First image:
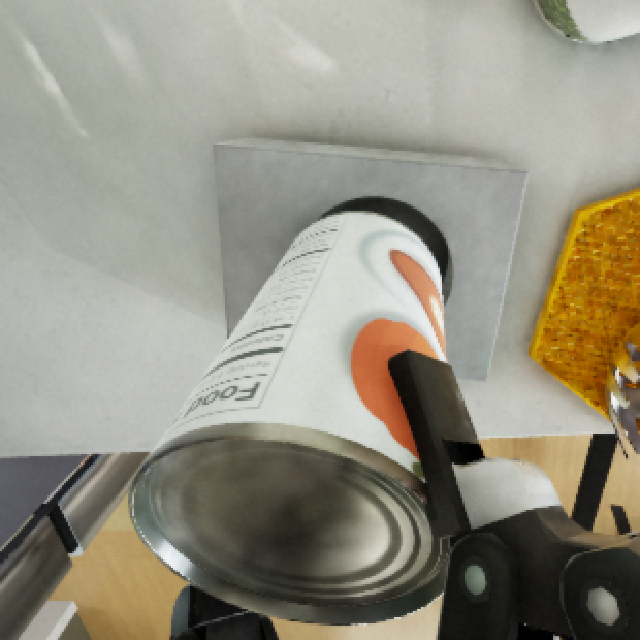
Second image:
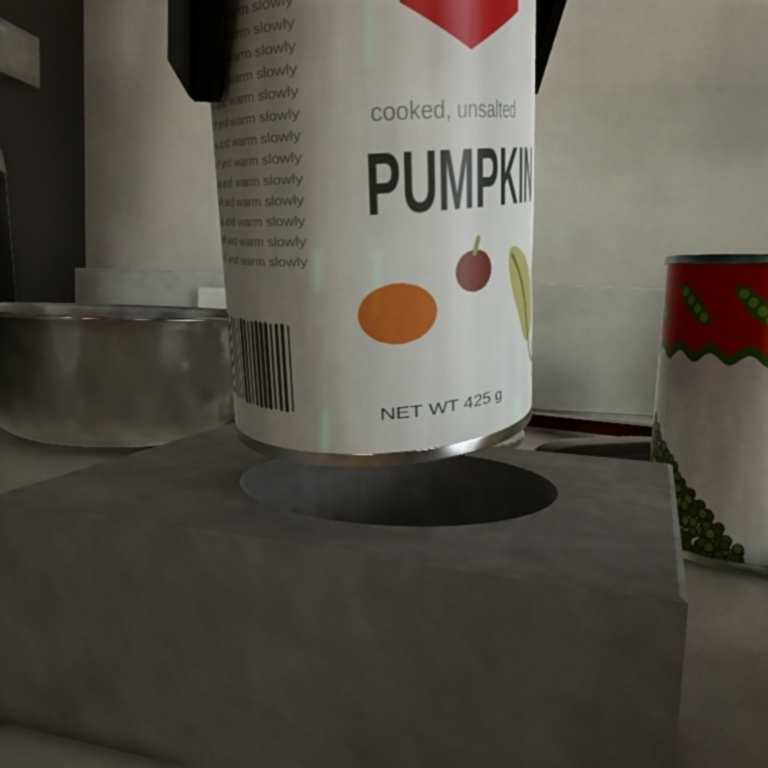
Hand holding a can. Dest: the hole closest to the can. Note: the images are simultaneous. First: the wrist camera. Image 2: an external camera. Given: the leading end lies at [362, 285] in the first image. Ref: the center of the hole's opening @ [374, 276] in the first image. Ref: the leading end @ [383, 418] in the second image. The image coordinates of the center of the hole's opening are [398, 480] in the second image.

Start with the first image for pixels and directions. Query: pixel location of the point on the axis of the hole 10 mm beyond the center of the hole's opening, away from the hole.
[373, 283]
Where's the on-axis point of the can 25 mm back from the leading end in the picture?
[353, 317]
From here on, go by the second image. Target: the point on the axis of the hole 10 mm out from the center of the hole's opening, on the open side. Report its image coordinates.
[400, 440]
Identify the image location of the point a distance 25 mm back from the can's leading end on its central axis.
[379, 320]
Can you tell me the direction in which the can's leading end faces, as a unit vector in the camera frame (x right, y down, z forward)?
[0.04, 0.97, 0.24]
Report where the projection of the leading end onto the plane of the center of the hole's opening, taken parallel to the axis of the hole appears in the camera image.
[381, 477]
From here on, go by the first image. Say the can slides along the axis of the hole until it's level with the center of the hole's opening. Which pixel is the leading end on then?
[365, 273]
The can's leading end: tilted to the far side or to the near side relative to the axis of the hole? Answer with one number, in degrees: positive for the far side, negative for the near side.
-8
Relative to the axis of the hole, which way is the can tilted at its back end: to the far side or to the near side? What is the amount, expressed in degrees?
8 deg to the far side
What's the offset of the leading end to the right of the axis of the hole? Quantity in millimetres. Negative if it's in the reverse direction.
-4.8
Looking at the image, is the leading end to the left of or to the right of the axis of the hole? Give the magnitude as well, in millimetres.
4.8 mm left
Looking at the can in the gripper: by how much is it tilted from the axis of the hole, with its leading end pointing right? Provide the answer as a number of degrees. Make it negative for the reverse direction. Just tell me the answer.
1
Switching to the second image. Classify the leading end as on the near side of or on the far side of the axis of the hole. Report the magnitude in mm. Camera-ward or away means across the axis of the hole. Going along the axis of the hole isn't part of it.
2.2 mm to the far side
